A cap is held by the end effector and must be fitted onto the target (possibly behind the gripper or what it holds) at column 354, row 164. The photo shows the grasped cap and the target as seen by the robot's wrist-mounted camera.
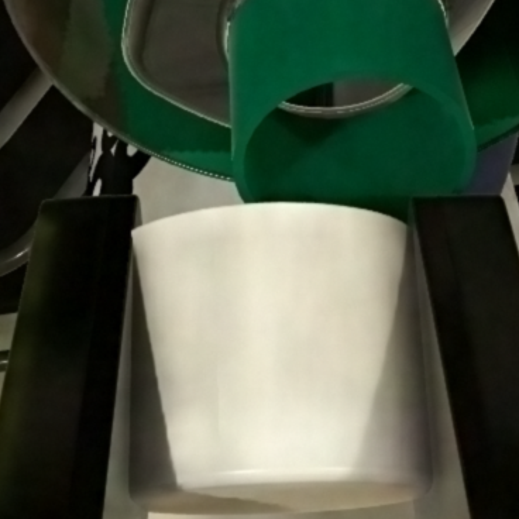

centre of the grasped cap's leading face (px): [265, 248]
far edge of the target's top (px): [359, 247]
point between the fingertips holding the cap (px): [268, 303]
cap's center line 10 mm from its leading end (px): [271, 382]
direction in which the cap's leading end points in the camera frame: [-0.04, -0.89, 0.45]
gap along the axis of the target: 8.7 mm
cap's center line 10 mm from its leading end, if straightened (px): [270, 356]
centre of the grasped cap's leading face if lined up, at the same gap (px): [365, 244]
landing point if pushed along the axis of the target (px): [260, 168]

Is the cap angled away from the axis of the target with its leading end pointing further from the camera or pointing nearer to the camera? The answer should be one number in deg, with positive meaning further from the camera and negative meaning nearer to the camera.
-26

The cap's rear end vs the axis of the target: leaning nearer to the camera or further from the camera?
further
